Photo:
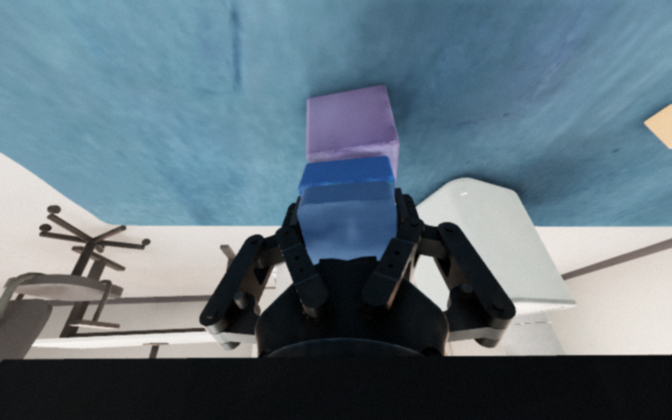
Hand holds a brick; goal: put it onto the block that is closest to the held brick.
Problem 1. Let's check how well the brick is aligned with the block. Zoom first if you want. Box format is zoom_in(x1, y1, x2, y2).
zoom_in(240, 80, 460, 300)
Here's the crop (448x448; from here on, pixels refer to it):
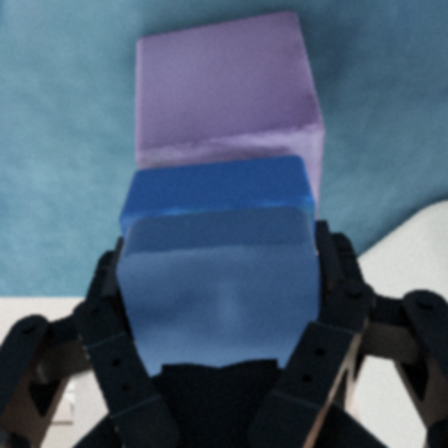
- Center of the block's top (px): [236, 203]
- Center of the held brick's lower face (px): [224, 234]
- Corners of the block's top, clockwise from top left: [135, 160], [324, 131], [315, 237], [173, 255]
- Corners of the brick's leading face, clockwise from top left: [131, 169], [304, 153], [304, 290], [159, 299]
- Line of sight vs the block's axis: 53 degrees
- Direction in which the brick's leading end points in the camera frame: [0.05, -0.59, 0.80]
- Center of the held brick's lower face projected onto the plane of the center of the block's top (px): [221, 204]
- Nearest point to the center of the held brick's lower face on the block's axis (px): [240, 233]
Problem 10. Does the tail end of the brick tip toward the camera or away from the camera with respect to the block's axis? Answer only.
Toward
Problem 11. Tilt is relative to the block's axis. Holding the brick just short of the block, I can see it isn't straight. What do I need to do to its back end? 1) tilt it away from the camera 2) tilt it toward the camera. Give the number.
1
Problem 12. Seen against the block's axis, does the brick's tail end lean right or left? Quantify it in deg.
Left, 3 degrees
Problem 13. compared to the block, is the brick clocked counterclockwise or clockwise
clockwise
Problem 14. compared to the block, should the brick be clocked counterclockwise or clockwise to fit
counterclockwise
